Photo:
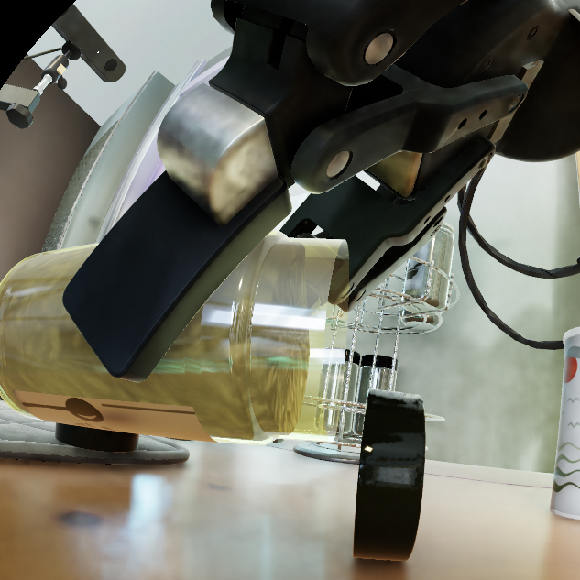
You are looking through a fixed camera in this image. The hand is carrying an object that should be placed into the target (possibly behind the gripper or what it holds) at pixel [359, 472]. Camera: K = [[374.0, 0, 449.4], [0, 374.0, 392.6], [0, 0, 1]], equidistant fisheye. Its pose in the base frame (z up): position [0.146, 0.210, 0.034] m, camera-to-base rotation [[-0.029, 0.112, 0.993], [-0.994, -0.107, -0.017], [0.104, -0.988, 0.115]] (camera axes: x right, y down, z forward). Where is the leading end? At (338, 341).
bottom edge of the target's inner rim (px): (353, 548)
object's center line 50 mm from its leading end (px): (131, 334)
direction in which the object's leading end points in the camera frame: [0.98, 0.05, 0.20]

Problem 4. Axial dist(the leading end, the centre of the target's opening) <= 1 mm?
no
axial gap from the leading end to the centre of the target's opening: 7.0 mm
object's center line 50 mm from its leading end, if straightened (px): (132, 319)

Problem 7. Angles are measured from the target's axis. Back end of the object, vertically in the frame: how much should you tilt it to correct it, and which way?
4°, up

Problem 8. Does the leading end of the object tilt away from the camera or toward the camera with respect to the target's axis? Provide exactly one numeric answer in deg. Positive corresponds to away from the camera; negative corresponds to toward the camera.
-1

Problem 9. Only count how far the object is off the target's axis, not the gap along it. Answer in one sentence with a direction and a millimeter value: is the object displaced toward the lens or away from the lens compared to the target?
It is displaced 23.6 mm toward the lens.

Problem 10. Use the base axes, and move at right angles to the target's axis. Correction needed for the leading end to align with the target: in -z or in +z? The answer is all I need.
-z

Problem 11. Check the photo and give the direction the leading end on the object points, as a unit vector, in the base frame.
[0.18, -0.98, 0.07]

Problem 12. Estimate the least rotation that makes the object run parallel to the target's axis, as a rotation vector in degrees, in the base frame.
[4, 1, 1]
